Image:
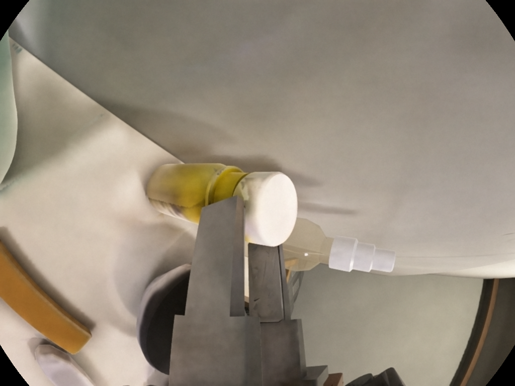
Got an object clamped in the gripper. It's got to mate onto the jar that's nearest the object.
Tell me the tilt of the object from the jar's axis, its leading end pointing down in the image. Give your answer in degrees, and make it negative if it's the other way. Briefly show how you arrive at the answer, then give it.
Leading end at [254, 207]
10 mm back along its center line: [273, 208]
If it were straight, that would be at [274, 210]
The difference has a component of 1.4 px up in the image
At about 2.38 px/mm, that's 1.4 / 2.38 = 0.6 mm
Its rear end leans asin(0.6 / 10) = 3° that way, so its leading end points down in the image
Final answer: 3
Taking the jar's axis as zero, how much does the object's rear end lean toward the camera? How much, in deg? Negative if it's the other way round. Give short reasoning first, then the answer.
If it were straight, the object would be seen about 56° from end-on
It's seen about 51° from end-on
Its rear end leans 56 - 51 = 5° toward the camera, so its leading end points away from the camera
Final answer: 5
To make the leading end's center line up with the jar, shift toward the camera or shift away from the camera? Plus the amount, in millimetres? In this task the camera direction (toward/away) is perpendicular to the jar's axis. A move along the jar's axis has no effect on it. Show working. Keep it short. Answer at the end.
Leading end at [254, 207], jar at [249, 200]
Gap along the axis ≈ 5.2 mm
Pushed straight on, it lands at [245, 205]
Its miss has a component of 3.0 px toward the camera
Scale that way ≈ 1.26 px/mm
Offset = 3.0 / 1.26 = 2.4 mm
Final answer: 2.4 mm away
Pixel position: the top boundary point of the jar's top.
[253, 173]
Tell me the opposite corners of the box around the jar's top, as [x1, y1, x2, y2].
[231, 173, 263, 227]
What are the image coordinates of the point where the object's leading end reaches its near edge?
[229, 204]
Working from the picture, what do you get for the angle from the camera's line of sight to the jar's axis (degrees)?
55
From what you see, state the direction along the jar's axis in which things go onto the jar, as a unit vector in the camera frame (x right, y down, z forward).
[-0.83, -0.09, 0.55]
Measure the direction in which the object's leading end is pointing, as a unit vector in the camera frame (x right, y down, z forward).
[-0.79, -0.02, 0.62]
